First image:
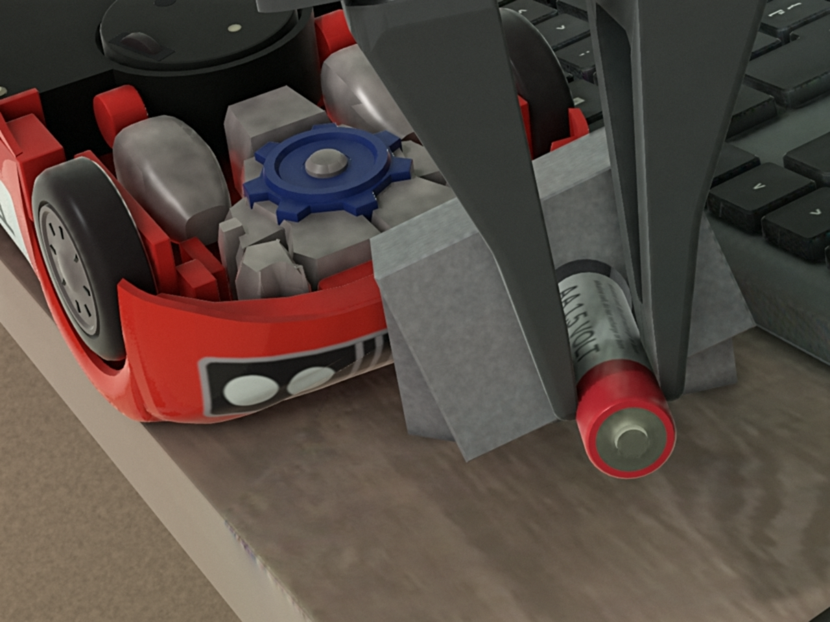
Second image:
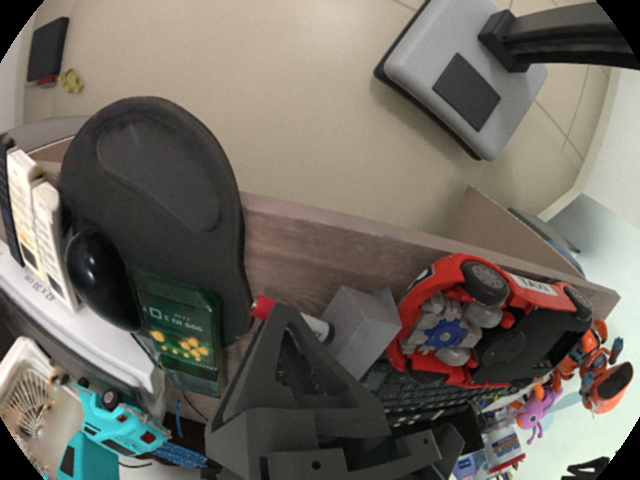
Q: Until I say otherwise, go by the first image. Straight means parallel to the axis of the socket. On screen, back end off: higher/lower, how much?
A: Lower, 11°
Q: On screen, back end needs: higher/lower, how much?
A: Higher, 11°
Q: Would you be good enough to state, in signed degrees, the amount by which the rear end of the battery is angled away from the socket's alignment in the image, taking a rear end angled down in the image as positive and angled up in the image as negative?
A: +11°
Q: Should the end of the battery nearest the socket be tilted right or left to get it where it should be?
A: right
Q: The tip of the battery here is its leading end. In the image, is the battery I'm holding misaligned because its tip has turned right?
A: No
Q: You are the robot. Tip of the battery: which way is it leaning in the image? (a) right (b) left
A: b
